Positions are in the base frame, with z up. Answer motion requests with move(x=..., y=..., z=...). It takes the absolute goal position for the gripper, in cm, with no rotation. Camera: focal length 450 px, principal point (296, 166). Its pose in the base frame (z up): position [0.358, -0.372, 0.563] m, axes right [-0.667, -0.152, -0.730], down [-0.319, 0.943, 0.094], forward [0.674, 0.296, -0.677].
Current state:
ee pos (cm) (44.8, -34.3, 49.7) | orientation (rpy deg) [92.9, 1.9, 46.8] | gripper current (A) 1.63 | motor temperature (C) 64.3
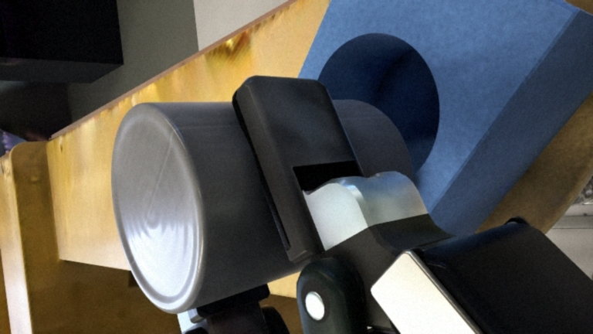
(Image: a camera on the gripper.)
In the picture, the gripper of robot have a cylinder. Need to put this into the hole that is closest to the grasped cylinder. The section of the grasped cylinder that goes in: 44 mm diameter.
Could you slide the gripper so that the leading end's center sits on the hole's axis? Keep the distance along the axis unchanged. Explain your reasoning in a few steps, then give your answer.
Now at (44.8, -34.3, 49.7)
Move by (0.0, -1.8, 0.0)
x: 44.8 + 0.0 = 44.8
y: -34.3 - 1.8 = -36.1
z: 49.7 + 0.0 = 49.7
Final answer: move(x=44.8, y=-36.1, z=49.7)
